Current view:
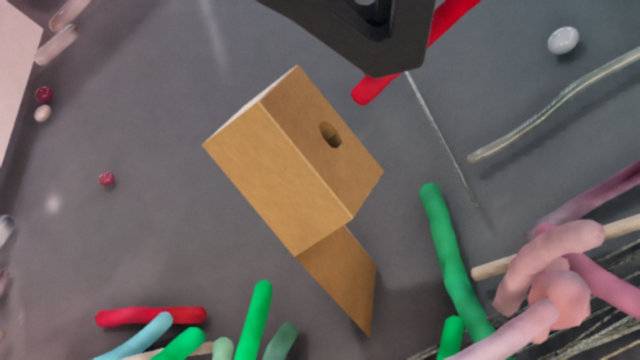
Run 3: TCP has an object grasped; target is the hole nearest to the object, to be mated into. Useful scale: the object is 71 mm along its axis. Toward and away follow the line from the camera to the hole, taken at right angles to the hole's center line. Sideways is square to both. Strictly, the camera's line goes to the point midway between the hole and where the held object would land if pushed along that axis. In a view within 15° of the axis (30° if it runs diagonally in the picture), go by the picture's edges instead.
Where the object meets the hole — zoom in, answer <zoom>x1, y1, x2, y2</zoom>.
<zoom>270, 50, 410, 190</zoom>
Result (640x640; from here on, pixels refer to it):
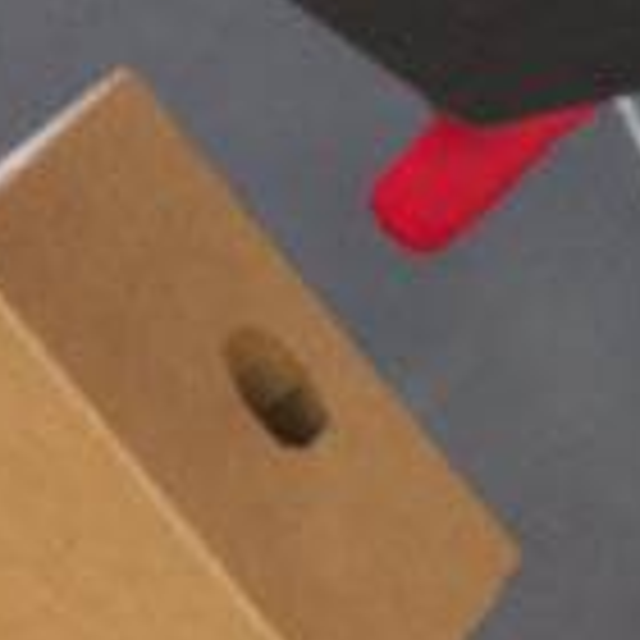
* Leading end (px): [394, 228]
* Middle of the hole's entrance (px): [277, 388]
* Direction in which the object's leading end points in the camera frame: [-0.63, 0.54, 0.56]
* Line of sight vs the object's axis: 60°
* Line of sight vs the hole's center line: 62°
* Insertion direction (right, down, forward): [-0.71, 0.49, 0.51]
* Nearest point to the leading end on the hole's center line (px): [447, 267]
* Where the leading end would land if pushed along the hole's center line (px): [224, 352]
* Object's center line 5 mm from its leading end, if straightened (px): [455, 184]
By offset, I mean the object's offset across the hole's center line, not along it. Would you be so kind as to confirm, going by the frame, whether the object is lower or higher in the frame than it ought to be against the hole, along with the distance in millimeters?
Higher, 4 mm
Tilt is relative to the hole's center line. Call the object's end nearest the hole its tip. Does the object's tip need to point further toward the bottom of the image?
No
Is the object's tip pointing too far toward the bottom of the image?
Yes
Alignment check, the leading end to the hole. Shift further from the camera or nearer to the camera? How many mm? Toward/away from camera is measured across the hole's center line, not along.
3 mm further
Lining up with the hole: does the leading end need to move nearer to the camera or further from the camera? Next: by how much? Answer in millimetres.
3 mm further
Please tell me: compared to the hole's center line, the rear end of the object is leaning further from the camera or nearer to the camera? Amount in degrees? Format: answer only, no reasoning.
4° nearer
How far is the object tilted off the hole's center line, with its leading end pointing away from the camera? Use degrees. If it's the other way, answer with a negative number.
4
